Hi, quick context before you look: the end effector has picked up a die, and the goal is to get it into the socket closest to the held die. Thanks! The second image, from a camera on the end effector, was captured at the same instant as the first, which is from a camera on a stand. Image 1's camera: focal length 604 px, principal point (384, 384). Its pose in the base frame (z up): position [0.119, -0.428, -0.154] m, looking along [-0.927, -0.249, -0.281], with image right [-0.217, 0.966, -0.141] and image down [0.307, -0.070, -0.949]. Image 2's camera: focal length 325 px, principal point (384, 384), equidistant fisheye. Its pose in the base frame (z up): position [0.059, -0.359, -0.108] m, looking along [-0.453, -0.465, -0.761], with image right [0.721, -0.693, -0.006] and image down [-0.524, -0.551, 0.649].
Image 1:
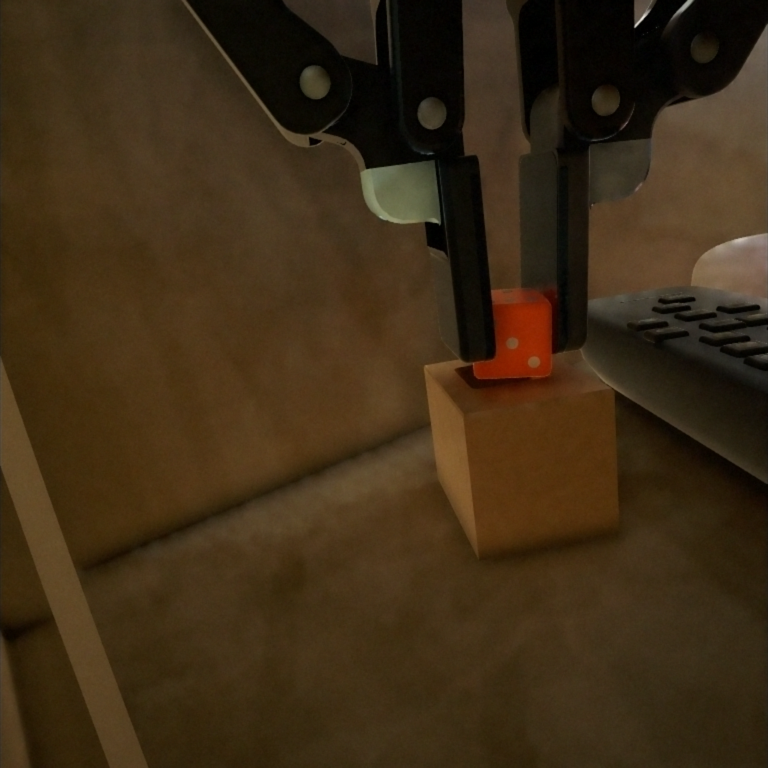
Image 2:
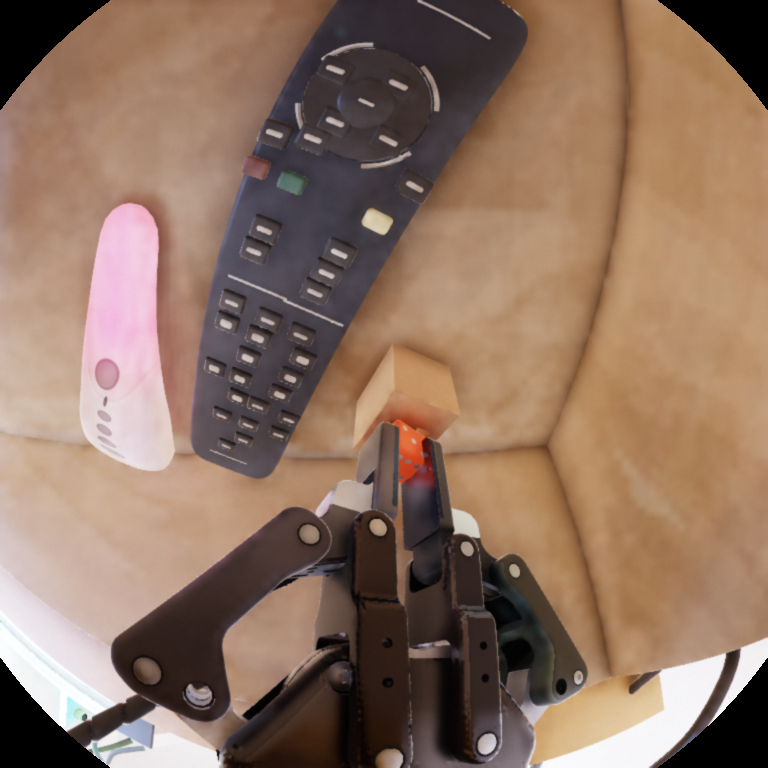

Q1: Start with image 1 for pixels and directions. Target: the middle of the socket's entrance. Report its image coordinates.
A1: (502, 371)
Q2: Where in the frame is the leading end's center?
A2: (509, 367)
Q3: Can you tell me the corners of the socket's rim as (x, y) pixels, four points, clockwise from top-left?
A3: (452, 368), (527, 355), (558, 375), (473, 389)
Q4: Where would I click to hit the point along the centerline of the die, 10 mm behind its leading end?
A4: (509, 321)
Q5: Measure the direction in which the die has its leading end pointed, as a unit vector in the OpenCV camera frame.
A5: [0.09, 0.93, 0.35]
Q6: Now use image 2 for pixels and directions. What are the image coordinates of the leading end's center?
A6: (399, 437)
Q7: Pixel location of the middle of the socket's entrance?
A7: (399, 438)
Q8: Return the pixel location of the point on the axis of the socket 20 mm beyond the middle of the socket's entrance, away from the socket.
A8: (401, 480)
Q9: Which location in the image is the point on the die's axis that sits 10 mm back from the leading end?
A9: (399, 456)
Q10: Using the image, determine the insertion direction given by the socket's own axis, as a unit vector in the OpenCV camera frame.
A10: [0.01, -0.65, 0.76]
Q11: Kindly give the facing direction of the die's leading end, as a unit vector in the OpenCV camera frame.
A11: [0.01, -0.58, 0.82]
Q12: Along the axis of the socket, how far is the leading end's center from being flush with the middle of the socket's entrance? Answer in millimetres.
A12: 1 mm
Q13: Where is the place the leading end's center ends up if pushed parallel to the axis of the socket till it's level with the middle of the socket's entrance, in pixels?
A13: (399, 435)
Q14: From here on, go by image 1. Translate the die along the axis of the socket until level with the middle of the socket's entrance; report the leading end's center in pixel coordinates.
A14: (510, 372)
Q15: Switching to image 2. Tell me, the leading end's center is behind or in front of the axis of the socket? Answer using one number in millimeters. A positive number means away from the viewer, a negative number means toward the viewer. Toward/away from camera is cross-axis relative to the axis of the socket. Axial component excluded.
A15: -2
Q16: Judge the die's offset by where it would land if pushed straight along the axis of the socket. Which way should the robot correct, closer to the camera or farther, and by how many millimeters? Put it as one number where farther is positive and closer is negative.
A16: +2 mm
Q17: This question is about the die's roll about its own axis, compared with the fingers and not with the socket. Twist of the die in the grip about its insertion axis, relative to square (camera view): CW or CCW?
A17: CW
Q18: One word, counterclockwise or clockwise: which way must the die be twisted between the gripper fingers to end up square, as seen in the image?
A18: counterclockwise
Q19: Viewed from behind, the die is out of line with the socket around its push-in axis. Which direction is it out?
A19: Clockwise
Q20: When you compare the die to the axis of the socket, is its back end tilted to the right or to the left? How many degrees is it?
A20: 0°
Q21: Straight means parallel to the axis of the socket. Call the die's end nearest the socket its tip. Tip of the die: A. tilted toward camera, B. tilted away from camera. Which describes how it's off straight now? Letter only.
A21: B
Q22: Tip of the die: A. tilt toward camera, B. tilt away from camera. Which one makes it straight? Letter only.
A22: A
